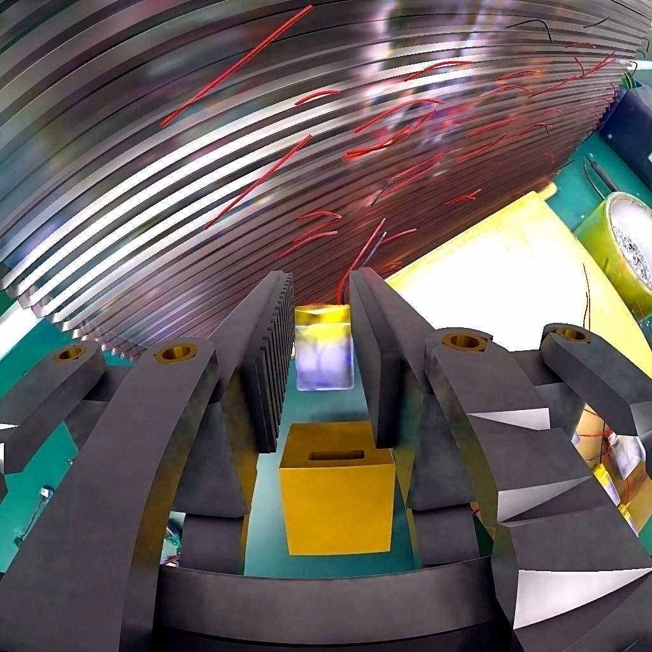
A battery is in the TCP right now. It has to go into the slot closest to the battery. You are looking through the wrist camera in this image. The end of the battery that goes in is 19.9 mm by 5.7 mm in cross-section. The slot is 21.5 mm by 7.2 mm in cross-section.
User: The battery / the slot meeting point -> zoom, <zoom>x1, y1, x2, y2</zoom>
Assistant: <zoom>130, 160, 520, 550</zoom>
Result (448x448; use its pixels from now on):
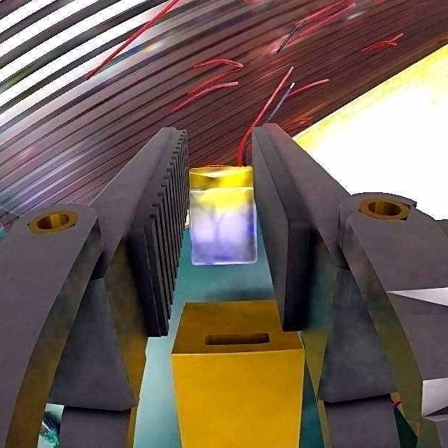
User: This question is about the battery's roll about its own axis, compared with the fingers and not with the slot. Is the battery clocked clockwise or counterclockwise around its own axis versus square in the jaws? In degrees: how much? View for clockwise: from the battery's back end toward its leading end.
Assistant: clockwise, 2°
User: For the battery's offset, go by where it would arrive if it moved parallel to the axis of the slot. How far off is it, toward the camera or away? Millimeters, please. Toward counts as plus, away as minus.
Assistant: +1.7 mm
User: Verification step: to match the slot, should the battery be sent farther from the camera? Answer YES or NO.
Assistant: YES
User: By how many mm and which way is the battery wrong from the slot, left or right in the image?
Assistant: 3.1 mm left
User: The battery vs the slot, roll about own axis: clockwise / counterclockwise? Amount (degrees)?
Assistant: clockwise, 1°
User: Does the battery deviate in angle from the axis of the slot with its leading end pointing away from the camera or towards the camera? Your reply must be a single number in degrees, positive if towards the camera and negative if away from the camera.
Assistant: 0
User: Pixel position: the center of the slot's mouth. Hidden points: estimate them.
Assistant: (237, 339)
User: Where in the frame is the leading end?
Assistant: (224, 262)
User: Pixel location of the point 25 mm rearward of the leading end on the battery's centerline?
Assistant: (221, 181)
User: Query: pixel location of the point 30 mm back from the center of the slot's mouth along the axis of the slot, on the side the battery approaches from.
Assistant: (234, 254)
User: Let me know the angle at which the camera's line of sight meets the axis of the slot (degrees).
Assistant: 61°
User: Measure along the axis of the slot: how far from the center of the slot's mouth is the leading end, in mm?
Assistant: 28.1 mm
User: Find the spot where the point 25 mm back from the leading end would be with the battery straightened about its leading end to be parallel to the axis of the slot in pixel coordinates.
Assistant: (221, 181)
